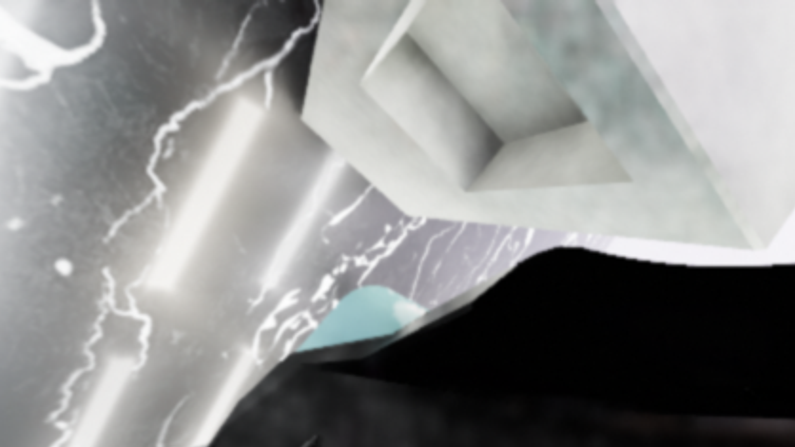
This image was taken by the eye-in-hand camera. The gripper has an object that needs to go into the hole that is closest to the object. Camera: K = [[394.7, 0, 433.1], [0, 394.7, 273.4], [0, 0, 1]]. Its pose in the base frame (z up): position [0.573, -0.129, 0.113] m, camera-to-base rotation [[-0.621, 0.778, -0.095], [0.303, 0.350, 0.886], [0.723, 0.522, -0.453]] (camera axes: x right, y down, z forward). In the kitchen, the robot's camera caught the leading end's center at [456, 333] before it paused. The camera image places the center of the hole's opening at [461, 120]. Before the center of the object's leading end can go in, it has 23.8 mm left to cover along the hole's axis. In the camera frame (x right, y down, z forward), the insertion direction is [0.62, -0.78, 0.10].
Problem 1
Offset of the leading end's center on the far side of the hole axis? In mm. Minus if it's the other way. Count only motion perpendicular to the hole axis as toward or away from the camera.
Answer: 15.3

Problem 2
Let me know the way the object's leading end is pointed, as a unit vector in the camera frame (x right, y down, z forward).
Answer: [0.63, -0.75, 0.18]

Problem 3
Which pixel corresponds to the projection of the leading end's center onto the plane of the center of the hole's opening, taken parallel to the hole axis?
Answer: [537, 229]

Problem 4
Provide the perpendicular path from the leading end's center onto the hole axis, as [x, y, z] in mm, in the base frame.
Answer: [0.0, -22.9, -10.9]

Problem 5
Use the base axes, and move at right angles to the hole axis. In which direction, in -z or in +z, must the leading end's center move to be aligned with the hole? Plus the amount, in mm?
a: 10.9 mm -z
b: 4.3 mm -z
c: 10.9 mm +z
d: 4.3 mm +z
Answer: a

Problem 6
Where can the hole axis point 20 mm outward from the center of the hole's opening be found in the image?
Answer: [372, 228]

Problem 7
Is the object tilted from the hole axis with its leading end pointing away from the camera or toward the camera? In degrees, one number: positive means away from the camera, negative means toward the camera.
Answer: 5

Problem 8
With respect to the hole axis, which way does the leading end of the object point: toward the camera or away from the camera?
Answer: away

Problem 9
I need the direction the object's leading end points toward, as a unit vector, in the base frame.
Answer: [-1.00, 0.09, -0.02]

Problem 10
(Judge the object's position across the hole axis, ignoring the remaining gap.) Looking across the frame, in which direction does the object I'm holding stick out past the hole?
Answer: To the right.

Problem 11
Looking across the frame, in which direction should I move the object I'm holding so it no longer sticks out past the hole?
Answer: To the left.

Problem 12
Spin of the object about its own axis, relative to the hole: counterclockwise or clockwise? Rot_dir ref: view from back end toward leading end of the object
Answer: clockwise
